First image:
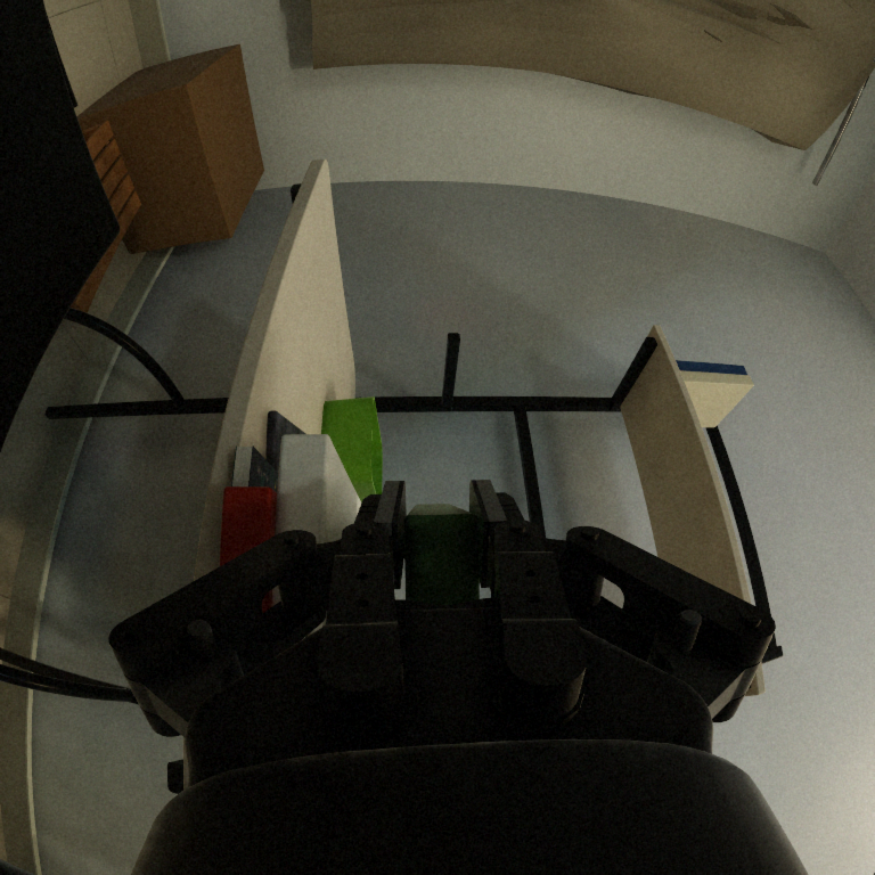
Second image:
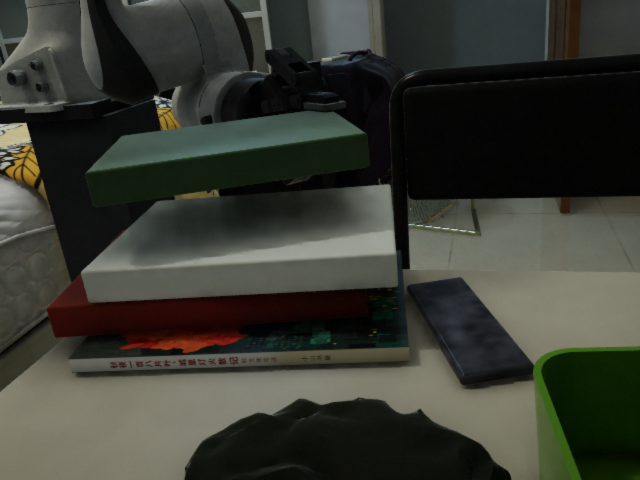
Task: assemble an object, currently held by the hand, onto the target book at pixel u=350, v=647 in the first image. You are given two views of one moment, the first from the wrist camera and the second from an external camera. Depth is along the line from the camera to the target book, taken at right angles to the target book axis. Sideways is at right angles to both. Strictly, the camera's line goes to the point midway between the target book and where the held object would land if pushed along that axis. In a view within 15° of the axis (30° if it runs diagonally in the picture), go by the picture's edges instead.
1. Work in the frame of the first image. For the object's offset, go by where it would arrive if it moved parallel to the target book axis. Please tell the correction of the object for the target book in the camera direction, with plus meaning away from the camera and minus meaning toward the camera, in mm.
+29.9 mm
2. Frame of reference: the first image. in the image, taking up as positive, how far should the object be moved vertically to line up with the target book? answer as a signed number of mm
+22.0 mm
